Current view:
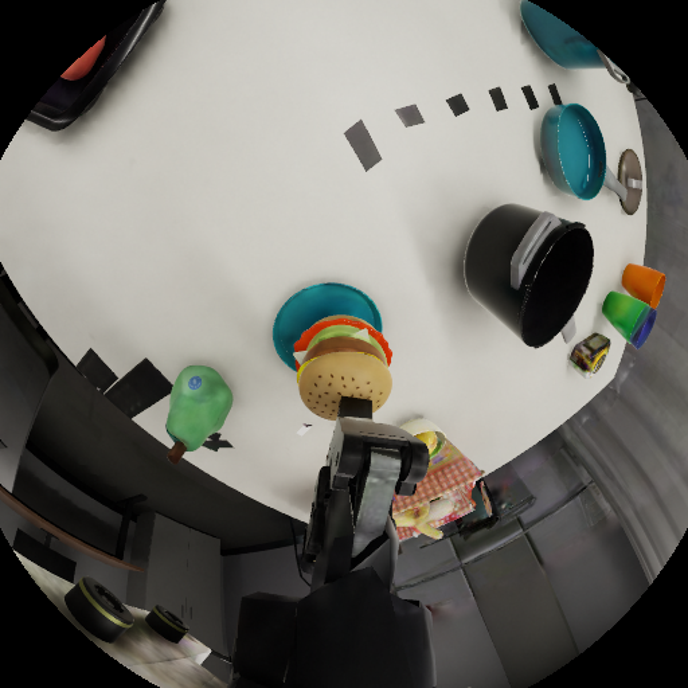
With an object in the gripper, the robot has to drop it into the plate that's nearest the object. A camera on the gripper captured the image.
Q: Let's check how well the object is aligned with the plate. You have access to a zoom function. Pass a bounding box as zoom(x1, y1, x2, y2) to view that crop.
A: zoom(220, 190, 450, 420)
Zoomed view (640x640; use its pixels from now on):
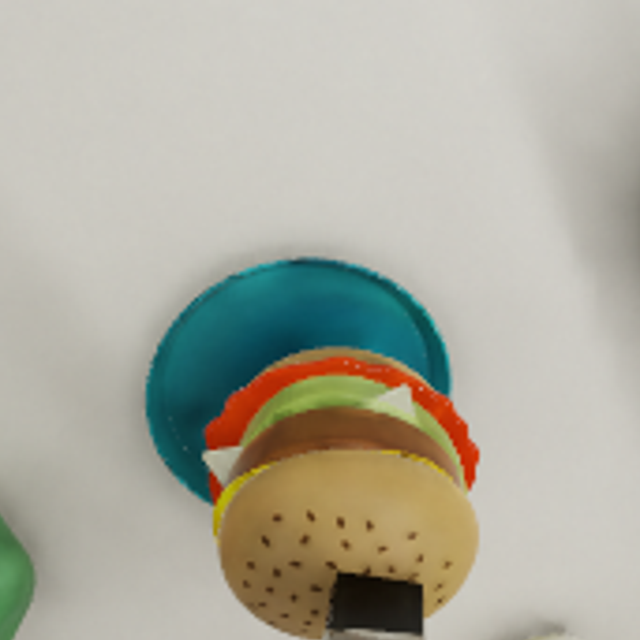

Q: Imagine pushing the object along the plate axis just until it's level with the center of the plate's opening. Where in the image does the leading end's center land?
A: [331, 416]

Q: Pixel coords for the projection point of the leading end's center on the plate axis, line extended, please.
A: [308, 429]

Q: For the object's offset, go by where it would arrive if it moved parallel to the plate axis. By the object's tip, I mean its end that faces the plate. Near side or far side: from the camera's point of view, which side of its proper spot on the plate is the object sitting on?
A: Far side

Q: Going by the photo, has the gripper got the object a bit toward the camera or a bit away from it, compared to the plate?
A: A bit away from the camera, 7.2 mm.

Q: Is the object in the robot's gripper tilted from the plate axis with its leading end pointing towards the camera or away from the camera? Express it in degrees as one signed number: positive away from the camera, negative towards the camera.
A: -2.5

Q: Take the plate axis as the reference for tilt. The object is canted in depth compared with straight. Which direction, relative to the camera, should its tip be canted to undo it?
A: Away from the camera

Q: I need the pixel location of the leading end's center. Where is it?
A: [339, 441]

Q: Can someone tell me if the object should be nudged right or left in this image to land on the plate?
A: It should be nudged left.

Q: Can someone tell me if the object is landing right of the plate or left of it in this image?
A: It's landing right of it.

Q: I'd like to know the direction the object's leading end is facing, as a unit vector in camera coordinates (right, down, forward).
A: [-0.03, -0.61, 0.79]

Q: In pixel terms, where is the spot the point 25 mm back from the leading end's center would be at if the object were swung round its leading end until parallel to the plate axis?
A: [354, 490]
